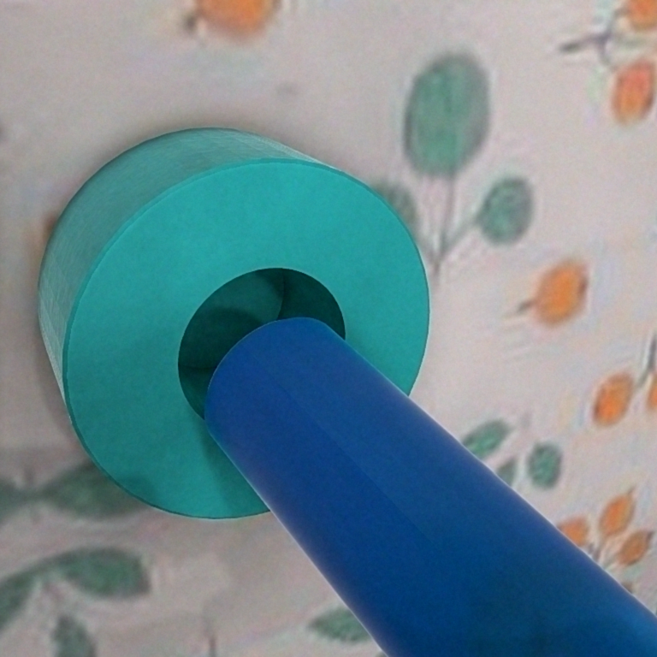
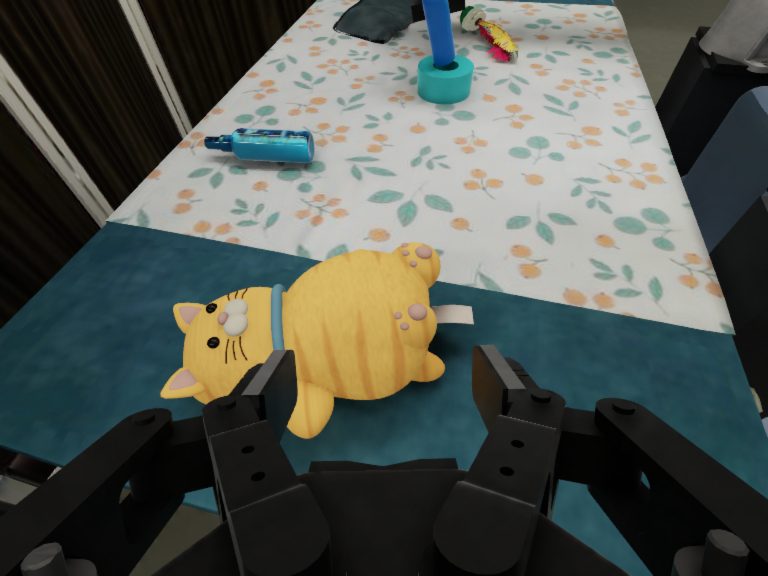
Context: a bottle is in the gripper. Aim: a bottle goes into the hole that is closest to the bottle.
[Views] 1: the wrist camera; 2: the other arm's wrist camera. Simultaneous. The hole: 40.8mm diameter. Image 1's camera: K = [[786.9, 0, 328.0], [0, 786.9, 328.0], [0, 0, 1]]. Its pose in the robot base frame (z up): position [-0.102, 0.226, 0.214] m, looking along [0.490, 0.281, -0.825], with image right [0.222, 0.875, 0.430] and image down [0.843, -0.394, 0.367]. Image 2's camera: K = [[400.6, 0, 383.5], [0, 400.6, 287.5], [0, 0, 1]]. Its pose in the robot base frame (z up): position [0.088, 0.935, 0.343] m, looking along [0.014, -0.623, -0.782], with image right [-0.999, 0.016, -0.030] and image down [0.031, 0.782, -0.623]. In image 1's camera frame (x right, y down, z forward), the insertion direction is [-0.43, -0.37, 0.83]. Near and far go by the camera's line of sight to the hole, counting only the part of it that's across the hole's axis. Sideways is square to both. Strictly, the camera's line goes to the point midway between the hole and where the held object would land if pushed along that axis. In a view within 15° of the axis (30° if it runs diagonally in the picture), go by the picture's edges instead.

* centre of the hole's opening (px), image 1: (265, 353)
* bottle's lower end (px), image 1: (268, 378)
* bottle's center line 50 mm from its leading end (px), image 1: (415, 533)
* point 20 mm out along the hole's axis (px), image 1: (300, 391)
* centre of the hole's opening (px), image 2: (445, 65)
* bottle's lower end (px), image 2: (444, 59)
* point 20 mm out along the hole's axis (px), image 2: (447, 51)
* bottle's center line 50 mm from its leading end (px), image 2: (439, 27)
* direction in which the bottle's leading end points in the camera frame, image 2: [0.28, 0.49, 0.82]
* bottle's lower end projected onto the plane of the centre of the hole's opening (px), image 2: (444, 64)
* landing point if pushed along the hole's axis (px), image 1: (257, 365)
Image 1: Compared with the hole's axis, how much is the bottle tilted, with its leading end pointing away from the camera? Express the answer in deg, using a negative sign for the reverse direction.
-16.6
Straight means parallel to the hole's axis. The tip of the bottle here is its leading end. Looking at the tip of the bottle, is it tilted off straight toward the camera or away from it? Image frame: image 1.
Toward
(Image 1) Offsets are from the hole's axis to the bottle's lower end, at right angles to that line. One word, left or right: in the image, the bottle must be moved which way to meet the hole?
right
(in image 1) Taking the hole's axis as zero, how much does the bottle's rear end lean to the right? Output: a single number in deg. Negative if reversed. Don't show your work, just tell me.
1.5
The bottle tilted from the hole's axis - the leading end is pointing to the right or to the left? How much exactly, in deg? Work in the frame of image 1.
left, 1.5°
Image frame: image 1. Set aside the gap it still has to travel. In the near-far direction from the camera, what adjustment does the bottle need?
Move it nearer the camera.
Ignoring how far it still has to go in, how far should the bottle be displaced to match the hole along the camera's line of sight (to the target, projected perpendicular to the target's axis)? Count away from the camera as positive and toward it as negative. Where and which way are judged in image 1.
-1.0 mm
